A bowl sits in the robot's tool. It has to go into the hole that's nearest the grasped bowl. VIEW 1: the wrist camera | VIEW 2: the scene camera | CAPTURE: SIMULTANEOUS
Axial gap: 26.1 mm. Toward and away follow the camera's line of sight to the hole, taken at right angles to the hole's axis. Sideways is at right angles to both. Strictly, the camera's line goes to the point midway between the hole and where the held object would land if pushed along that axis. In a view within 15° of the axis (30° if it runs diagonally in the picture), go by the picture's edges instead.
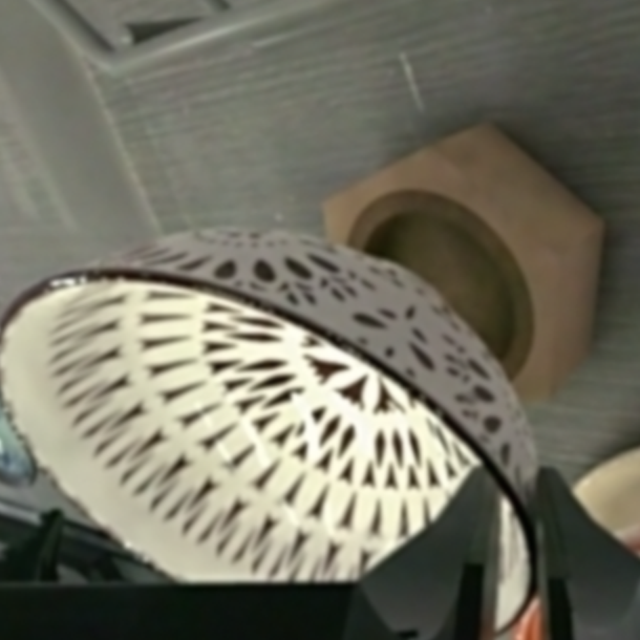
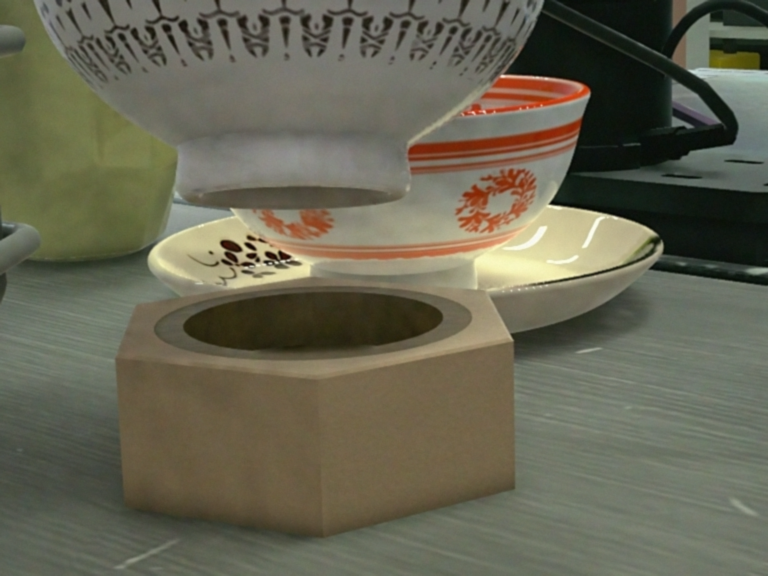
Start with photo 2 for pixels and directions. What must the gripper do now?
Tilt the bowl's rear end 15 deg toward the viewer, pivoting on its leading end. Shift the bowl 0.0032 m to the right and 0.0008 m away from the viewer. Then slide it straight in.
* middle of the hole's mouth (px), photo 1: (434, 300)
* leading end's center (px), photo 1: (382, 330)
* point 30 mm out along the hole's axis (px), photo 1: (372, 346)
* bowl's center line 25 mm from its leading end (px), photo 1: (341, 393)
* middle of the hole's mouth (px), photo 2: (313, 319)
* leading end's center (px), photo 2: (293, 198)
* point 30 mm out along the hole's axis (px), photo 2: (308, 179)
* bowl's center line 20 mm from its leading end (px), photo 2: (292, 103)
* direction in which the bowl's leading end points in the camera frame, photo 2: [0.01, 1.00, -0.06]
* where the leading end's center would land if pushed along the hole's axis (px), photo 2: (298, 321)
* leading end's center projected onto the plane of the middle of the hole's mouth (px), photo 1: (436, 292)
